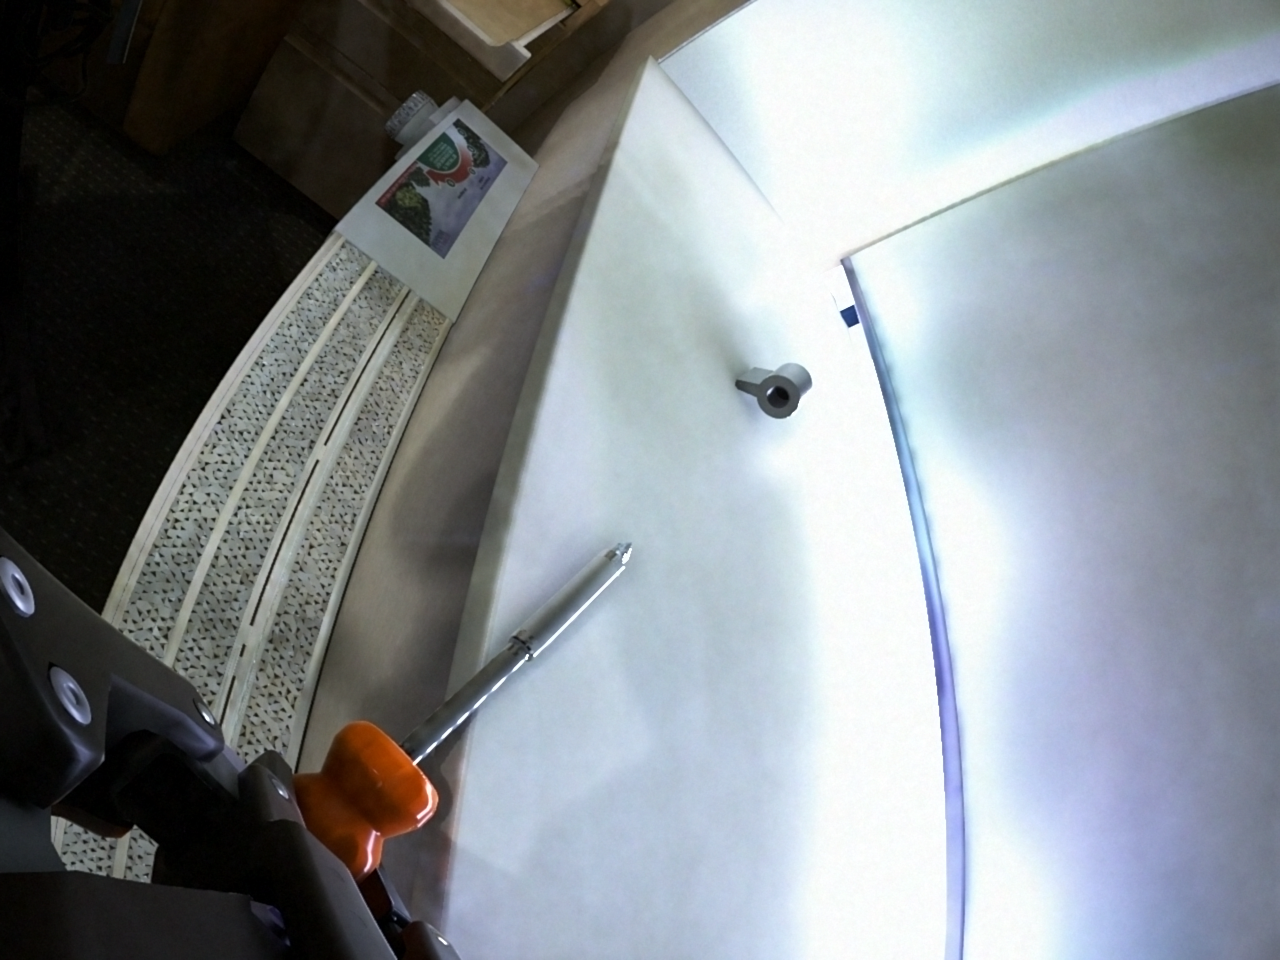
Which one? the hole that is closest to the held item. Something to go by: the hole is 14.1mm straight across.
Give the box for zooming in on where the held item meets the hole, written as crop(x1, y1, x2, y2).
crop(550, 340, 830, 620)
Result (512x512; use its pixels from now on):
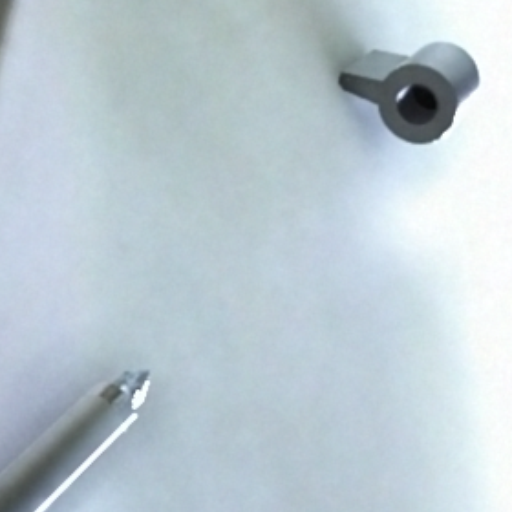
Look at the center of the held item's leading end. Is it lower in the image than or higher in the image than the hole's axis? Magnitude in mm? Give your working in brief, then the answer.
Leading end at (147, 370), hole at (417, 104)
Gap along the axis ≈ 181.5 mm
Pushed straight in, it lands at (402, 119)
Its miss has a component of 17.2 px toward the bottom of the picture
Scale that way ≈ 2.87 px/mm
Offset = 17.2 / 2.87 = 6.0 mm
=> Lower, 6.0 mm
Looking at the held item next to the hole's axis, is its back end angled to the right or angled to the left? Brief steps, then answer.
Leading end at (147, 370)
30 mm back along its center line: (52, 463)
If it were straight, that would be at (61, 453)
The difference has a component of 11.2 px to the left
At about 5.39 px/mm, that's 11.2 / 5.39 = 2.1 mm
Its back end leans asin(2.1 / 30) = 4° that way, so its leading end points to the right
=> Left
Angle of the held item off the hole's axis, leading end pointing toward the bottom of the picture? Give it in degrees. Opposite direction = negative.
-5
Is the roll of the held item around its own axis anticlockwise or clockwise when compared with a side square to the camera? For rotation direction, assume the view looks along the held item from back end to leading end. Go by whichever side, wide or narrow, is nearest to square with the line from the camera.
Anticlockwise
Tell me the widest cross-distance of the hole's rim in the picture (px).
42 px
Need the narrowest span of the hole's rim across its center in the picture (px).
39 px
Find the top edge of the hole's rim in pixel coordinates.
(418, 84)
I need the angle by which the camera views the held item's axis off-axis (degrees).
48 deg
